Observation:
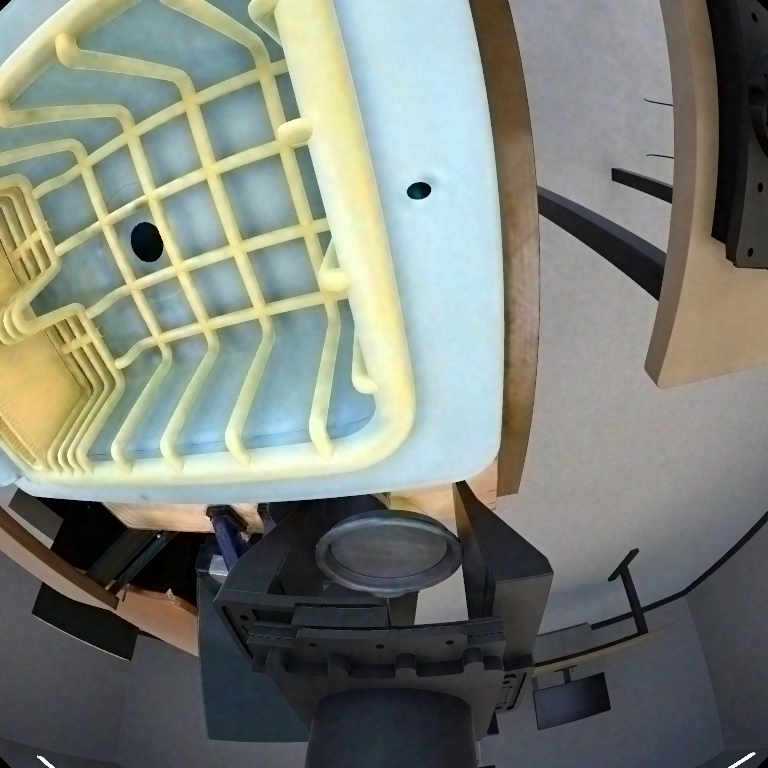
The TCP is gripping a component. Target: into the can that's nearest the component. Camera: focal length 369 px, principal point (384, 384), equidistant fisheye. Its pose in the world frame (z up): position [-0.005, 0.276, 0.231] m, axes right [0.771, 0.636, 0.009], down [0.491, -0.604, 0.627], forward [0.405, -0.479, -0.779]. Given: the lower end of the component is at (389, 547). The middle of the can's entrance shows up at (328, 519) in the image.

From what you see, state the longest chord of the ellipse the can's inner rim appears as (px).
120

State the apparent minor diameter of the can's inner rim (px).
59

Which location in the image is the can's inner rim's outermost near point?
(326, 484)

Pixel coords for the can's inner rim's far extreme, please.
(331, 545)

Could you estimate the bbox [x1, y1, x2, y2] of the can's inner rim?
[269, 484, 388, 545]

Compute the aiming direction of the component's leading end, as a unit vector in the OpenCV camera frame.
[0.00, -0.52, 0.85]

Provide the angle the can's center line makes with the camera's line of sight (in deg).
60.3

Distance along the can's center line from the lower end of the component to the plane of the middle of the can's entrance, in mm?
20.2 mm

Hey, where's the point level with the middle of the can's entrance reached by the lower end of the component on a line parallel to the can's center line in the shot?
(388, 511)

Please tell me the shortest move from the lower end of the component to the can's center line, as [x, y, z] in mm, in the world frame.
[-18.3, -25.8, 0.0]

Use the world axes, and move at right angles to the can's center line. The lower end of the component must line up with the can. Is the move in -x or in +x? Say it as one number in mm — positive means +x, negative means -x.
-18.3

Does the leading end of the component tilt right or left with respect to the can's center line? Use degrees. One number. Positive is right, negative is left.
1.1

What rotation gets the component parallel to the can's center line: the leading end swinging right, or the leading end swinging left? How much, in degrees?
1.1° left

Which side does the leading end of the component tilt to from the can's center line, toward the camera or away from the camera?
away

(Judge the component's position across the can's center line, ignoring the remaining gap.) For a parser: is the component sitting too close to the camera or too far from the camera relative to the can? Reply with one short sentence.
It is too close to the camera.

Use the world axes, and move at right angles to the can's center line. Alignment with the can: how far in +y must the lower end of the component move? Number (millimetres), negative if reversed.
-25.8

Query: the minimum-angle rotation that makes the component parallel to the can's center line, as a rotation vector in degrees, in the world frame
[5, 5, 0]
